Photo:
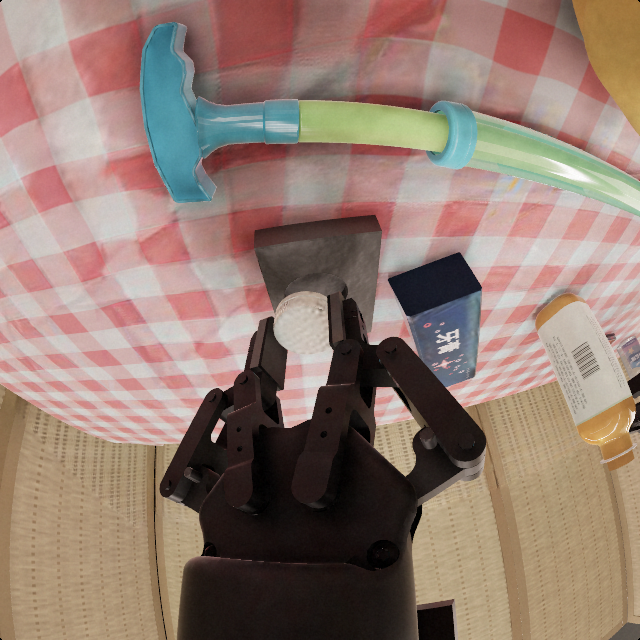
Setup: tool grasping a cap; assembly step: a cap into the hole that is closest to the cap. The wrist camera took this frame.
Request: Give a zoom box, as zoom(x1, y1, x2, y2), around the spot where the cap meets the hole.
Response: zoom(230, 210, 370, 350)
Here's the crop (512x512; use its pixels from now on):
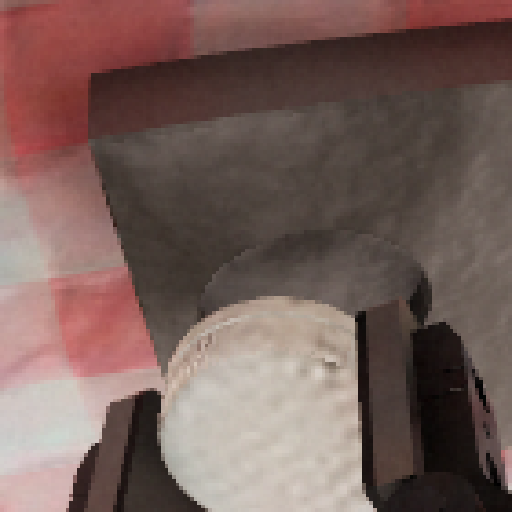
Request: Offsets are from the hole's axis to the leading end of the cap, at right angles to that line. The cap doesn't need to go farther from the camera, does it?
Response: Yes, it does.
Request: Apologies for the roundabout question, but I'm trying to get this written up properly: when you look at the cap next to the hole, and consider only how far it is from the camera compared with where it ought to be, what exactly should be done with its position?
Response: Move it farther from the camera
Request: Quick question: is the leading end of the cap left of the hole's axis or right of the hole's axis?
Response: Left
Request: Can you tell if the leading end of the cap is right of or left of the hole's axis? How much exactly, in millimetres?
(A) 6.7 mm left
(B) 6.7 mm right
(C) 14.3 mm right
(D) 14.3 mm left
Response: A
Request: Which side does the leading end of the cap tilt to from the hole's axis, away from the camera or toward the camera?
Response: Away
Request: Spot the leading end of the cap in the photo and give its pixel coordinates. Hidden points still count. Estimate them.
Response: (282, 391)
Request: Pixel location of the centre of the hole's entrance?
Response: (314, 312)
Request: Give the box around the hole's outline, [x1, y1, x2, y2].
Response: [196, 230, 431, 382]
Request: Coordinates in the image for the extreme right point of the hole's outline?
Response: (431, 297)
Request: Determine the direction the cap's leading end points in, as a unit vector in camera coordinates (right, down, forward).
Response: [0.01, -0.66, 0.76]
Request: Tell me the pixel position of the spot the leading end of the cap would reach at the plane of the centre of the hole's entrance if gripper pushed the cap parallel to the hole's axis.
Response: (270, 291)
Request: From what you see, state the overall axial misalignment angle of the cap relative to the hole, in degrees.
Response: 16 degrees
